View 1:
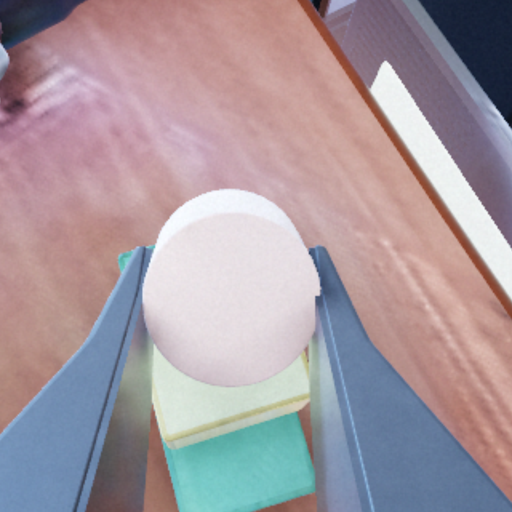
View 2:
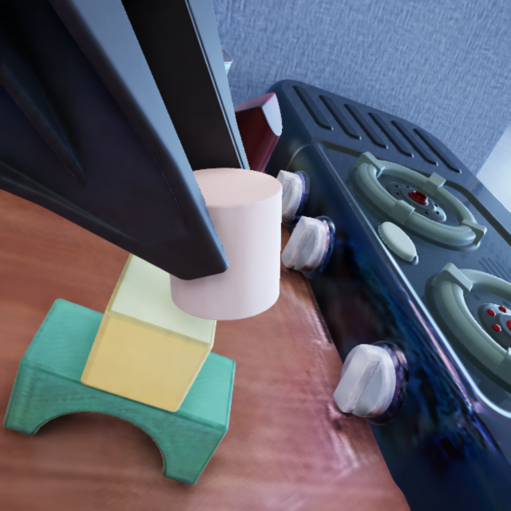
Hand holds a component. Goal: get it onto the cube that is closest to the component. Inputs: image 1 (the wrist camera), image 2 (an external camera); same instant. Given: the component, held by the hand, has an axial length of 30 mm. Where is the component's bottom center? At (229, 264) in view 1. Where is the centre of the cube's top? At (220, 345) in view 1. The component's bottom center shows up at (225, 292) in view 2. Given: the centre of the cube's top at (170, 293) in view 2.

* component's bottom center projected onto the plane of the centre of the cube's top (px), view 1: (227, 276)
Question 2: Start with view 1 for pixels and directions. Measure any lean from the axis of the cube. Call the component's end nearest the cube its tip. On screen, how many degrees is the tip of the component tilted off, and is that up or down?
24°, up
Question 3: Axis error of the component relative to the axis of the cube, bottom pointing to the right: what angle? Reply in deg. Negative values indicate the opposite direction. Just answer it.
0
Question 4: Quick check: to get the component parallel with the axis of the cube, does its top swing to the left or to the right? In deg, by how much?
0 degrees
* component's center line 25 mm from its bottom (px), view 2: (223, 203)
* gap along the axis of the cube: 11 mm
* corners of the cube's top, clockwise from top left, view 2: (131, 245), (223, 279), (214, 348), (104, 311)
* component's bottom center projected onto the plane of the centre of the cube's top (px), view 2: (211, 320)
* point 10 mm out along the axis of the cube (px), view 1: (222, 337)
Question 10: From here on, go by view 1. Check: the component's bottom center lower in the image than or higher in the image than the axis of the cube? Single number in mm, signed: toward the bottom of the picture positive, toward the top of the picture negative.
-14
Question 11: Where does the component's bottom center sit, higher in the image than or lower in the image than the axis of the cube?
higher
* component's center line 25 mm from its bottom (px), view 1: (231, 293)
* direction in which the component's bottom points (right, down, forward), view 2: [-0.01, 0.90, 0.43]
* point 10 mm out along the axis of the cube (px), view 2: (181, 266)
